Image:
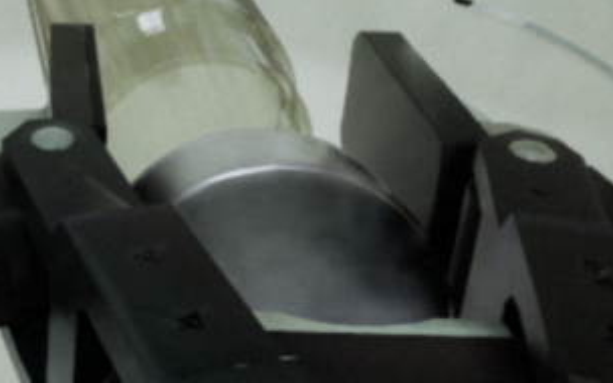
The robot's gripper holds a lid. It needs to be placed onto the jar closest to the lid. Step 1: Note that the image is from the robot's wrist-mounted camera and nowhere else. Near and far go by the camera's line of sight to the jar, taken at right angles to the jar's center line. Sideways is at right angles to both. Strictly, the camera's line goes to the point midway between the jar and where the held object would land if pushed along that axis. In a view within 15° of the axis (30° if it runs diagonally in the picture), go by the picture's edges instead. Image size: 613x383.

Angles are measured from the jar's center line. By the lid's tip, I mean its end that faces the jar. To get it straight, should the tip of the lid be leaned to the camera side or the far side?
Lean it 17° to the camera side.
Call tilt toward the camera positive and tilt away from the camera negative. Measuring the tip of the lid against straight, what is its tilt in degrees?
-17°
